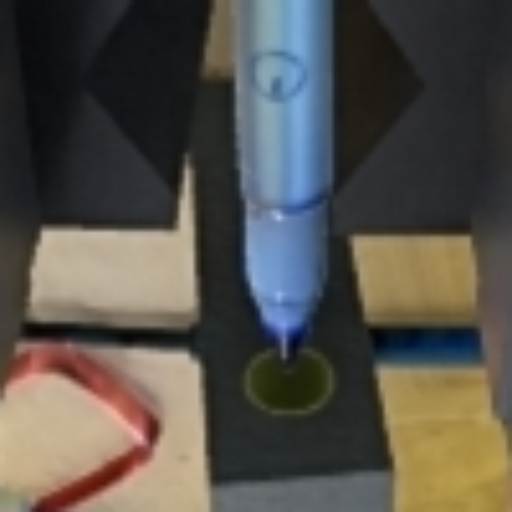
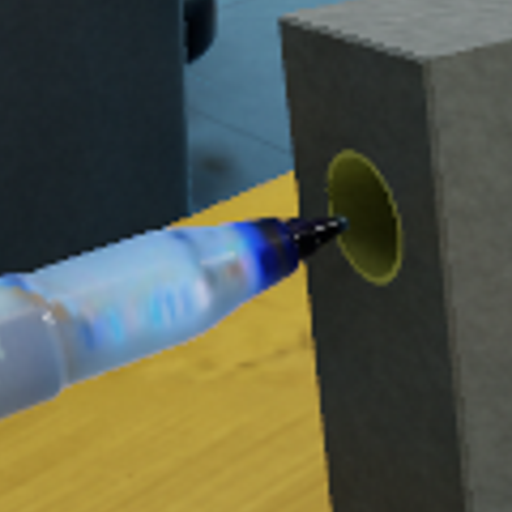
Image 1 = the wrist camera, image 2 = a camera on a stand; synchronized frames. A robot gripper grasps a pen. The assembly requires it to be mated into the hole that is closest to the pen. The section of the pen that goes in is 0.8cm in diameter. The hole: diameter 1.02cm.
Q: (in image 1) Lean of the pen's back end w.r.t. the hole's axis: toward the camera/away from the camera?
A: away
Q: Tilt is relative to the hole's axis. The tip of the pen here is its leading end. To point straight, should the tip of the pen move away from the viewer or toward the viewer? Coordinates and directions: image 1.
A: away
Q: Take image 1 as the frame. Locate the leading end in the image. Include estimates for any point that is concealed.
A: x=288, y=372
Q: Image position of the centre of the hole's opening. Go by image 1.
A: x=289, y=380
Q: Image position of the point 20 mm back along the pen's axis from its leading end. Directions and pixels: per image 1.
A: x=287, y=246
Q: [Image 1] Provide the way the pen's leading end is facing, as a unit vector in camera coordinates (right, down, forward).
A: [-0.03, 0.89, 0.45]
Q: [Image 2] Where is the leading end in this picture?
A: x=347, y=221
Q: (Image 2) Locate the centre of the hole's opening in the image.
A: x=363, y=216
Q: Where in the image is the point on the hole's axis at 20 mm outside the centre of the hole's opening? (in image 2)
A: x=145, y=274
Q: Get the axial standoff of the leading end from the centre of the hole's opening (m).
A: 0.002
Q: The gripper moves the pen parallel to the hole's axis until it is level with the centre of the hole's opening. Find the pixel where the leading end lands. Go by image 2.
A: x=363, y=217
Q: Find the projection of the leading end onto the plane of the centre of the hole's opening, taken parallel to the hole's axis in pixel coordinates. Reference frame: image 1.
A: x=288, y=380
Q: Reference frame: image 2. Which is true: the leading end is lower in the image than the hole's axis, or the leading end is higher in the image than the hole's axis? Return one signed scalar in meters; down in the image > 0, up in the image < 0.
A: 0.000
